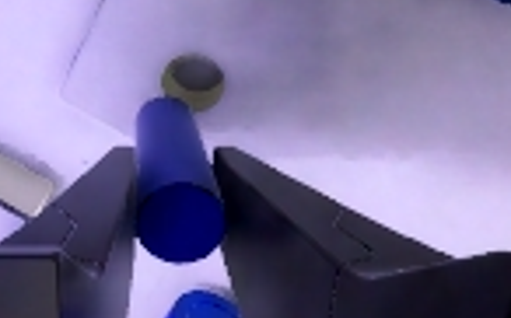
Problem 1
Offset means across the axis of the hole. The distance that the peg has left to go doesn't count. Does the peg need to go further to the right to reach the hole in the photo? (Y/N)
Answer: Y
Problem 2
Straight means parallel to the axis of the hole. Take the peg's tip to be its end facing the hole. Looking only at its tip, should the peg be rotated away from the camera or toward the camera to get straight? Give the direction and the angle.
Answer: Toward the camera, 8.7°
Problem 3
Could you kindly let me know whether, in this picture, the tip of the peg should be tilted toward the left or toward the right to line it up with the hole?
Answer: The tip should be tilted toward the right.
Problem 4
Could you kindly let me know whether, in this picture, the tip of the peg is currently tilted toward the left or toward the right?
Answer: The tip is tilted toward the left.
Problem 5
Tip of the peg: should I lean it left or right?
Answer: Right.
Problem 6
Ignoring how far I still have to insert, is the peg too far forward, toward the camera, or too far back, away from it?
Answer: It's too far back.
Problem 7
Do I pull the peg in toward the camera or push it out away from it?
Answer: Pull it in toward the camera, 10 mm.
